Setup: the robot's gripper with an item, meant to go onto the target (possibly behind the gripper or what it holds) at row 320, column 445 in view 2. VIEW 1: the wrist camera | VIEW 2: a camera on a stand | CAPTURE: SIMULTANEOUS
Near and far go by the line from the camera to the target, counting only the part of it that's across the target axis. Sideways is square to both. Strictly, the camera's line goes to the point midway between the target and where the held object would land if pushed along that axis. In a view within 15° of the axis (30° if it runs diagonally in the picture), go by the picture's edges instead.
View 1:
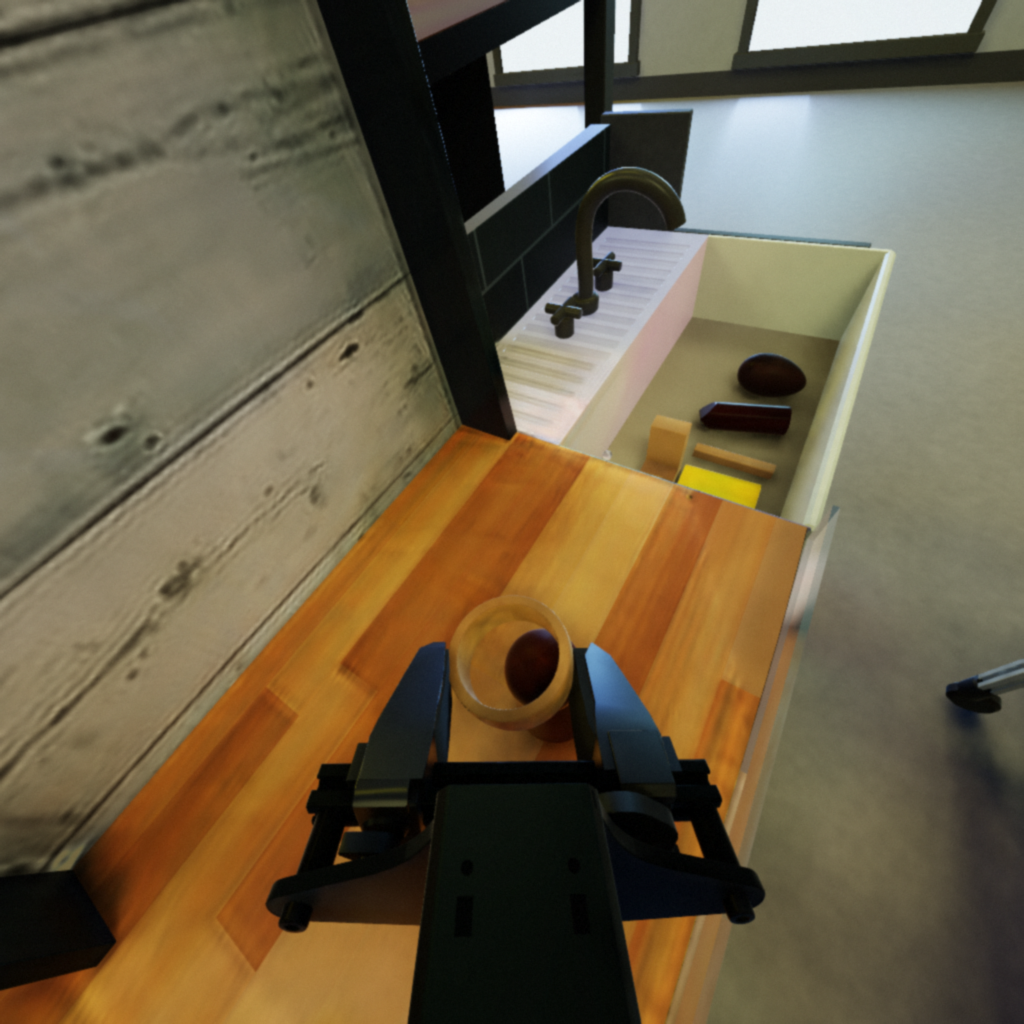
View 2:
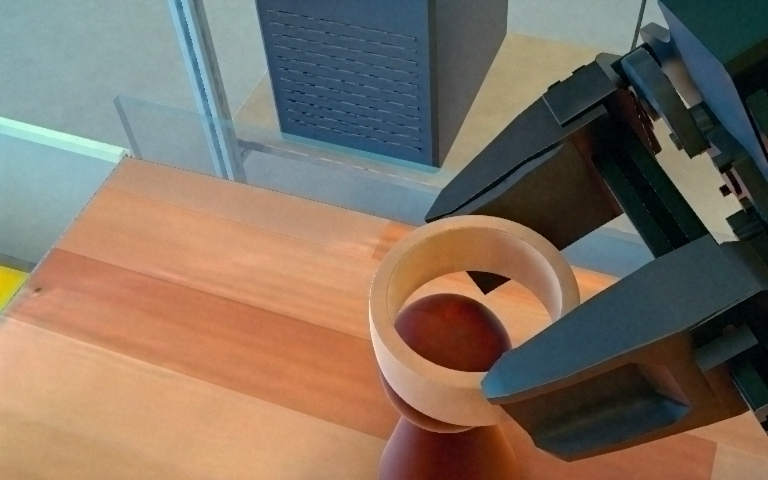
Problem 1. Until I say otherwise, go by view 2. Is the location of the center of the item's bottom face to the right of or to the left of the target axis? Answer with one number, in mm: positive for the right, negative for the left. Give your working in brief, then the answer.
Leading end at (473, 337), target at (445, 320)
Gap along the axis ≈ 3.6 mm
Pushed straight on, it lands at (472, 346)
Its miss has a component of 27.5 px to the right
Scale that way ≈ 4.72 px/mm
Offset = 27.5 / 4.72 = 5.8 mm
Answer: 5.8
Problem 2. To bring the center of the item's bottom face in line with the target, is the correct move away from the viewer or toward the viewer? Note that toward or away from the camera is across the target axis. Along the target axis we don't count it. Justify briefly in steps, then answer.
View 2: leading end at (473, 337), target at (445, 320)
View 1: leading end at (516, 666), target at (539, 657)
Let g be the gap along the axis, d the offset away from view 2's camera, and s the offset to the right in view 2
s ≈ 5.8 mm
In view 2 it looks -3.5 mm out along the axis: 0.58 g + 0.81 d - 0.02 s = -3.5
In view 1 it looks -0.5 mm out along the axis: 0.3 g - 0.48 d - 0.82 s = -0.5
Solving: g = 3.5 mm, d = -6.7 mm
Answer: Away
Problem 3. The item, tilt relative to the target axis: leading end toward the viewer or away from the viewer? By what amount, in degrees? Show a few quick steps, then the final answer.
If it were straight, the item would be seen about 35° from end-on
It's seen about 32° from end-on
Its tail end leans 35 - 32 = 3° toward the viewer, so its leading end points away from the viewer
Answer: Away, 3°
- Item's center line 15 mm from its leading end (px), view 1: (507, 653)
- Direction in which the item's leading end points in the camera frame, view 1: [0.20, 0.58, 0.79]
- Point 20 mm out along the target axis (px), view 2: (444, 261)
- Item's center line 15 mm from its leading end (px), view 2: (473, 296)
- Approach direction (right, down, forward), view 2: [0.06, 0.65, 0.76]
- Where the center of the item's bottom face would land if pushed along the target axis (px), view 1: (517, 669)
